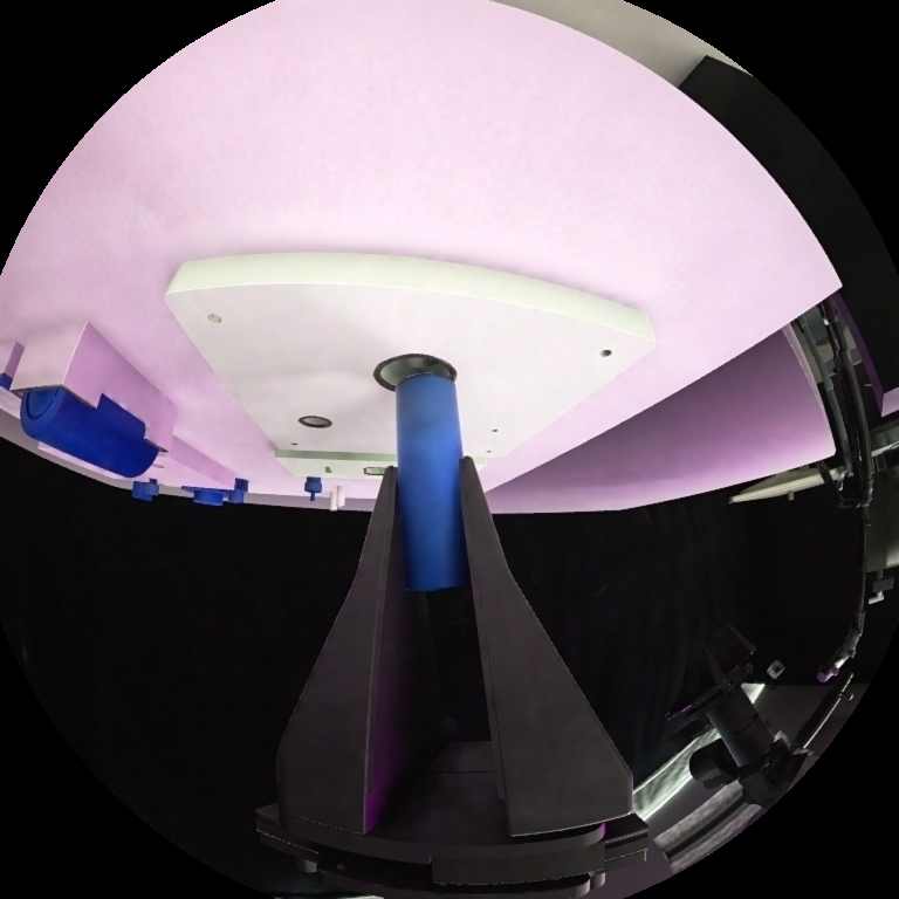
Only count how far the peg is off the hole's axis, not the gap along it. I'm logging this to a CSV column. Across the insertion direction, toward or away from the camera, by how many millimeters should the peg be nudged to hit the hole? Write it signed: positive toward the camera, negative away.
2

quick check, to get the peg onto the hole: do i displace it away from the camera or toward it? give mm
toward the camera, 2 mm

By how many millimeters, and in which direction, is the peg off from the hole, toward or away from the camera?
2 mm away from the camera

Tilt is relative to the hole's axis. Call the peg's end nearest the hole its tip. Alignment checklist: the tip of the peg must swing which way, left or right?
right

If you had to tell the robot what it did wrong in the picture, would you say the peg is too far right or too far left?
I'd say it's too far right.

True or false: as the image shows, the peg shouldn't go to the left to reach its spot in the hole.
False

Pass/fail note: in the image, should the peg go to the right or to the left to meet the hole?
To the left

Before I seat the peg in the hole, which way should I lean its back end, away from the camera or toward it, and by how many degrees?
Away from the camera, by 4 degrees.

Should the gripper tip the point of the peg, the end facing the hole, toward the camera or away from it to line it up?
Toward the camera

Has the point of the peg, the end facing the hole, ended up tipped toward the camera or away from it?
Away from it
